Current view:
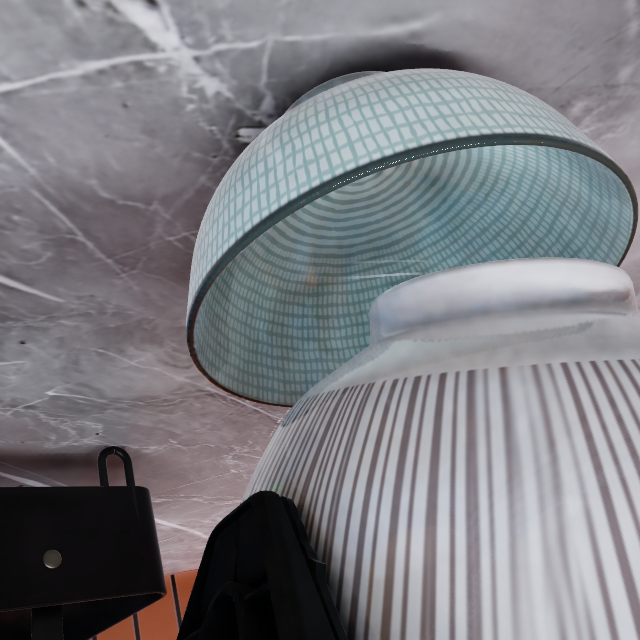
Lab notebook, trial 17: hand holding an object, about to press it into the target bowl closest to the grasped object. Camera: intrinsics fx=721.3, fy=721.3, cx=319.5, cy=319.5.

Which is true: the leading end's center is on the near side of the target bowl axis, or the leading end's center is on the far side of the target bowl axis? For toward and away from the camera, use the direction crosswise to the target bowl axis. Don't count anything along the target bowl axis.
near side

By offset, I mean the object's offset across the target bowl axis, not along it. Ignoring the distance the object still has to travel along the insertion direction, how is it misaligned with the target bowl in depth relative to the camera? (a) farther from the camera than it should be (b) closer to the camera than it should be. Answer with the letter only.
b

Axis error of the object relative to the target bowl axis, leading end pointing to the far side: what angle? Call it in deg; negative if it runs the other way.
-12

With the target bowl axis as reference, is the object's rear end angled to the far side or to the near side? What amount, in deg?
far side, 12 degrees

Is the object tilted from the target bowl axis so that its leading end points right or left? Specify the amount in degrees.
right, 16 degrees

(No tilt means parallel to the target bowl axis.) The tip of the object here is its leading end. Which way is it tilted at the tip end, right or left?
right
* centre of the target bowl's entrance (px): (412, 304)
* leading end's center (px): (494, 294)
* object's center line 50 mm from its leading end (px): (525, 558)
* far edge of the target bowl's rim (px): (449, 375)
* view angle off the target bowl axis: 63 degrees
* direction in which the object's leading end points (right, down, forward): [-0.06, -0.97, 0.22]
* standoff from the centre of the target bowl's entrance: 19 mm
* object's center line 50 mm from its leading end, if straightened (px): (606, 543)
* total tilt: 20 degrees
